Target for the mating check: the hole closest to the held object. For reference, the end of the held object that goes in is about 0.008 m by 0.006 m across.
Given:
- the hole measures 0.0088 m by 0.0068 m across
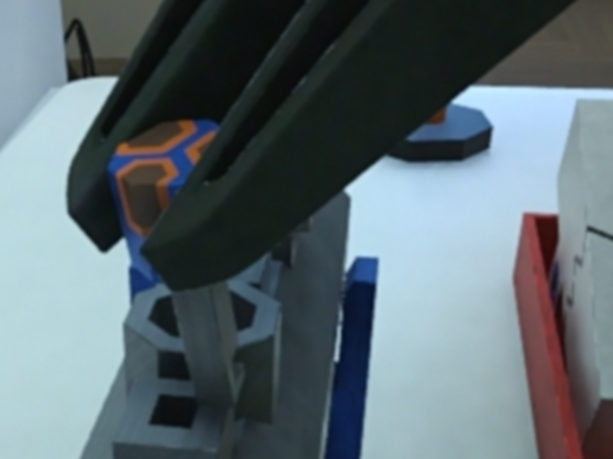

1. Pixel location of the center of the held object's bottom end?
[221, 390]
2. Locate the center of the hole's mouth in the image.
[174, 411]
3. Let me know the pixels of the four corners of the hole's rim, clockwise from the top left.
[158, 393], [201, 397], [191, 429], [147, 425]
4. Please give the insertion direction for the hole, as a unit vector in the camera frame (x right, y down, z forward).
[0.05, 0.85, 0.53]
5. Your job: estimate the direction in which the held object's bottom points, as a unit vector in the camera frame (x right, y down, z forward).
[0.22, 0.75, 0.62]
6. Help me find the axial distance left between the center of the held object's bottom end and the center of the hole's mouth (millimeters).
1.7
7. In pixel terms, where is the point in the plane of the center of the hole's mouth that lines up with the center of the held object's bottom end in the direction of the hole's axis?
[221, 399]
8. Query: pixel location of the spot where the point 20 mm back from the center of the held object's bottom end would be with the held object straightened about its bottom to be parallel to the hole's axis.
[221, 275]
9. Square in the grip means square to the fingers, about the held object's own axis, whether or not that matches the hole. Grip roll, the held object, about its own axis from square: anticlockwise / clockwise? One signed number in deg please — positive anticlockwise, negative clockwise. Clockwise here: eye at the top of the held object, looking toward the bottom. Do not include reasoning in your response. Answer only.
35
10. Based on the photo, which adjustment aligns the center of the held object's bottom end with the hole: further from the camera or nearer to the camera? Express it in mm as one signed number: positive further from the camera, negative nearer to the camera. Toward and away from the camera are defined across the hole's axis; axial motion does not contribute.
-3.0
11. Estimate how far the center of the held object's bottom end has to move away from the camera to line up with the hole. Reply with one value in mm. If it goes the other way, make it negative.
-3.0
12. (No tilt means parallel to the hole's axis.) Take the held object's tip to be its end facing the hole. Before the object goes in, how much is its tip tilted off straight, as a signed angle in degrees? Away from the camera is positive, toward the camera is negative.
+8°
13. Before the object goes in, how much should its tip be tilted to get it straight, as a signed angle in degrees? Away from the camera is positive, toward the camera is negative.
-8°
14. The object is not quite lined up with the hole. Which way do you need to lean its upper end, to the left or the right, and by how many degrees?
To the right, 9°
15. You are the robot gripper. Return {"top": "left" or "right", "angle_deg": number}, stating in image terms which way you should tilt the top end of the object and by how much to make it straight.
{"top": "right", "angle_deg": 9}
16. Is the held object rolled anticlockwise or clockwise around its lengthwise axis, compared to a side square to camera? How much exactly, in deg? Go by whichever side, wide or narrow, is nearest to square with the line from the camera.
21° clockwise
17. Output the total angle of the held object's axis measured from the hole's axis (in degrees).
12
